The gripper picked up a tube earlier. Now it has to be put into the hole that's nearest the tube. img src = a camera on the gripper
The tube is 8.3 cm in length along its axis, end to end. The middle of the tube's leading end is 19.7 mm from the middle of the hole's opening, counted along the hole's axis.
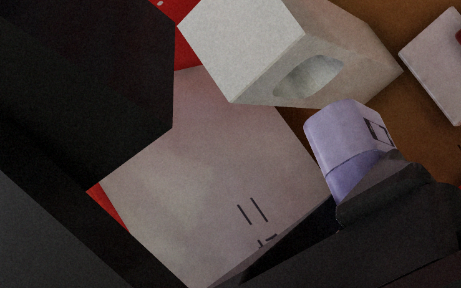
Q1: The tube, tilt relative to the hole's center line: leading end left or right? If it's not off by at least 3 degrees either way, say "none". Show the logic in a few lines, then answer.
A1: Leading end at (342, 120)
20 mm back along its center line: (365, 168)
If it were straight, that would be at (374, 164)
The difference has a component of 9.7 px left
At about 2.86 px/mm, that's 9.7 / 2.86 = 3.4 mm
Its back end leans asin(3.4 / 20) = 10° that way, so its leading end points right
Final answer: right
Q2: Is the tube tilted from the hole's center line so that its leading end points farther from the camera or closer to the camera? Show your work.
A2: If it were straight, the tube would be seen about 78° from end-on
It's seen about 68° from end-on
Its back end leans 78 - 68 = 10° closer to the camera, so its leading end points farther from the camera
Final answer: farther
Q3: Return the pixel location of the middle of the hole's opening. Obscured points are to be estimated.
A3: (310, 78)
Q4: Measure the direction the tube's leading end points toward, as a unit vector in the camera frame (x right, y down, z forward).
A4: [-0.38, -0.86, 0.33]
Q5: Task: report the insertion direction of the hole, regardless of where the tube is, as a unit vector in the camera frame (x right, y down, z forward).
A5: [-0.57, -0.80, 0.18]
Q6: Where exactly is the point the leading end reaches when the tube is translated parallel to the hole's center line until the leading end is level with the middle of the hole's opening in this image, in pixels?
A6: (311, 77)
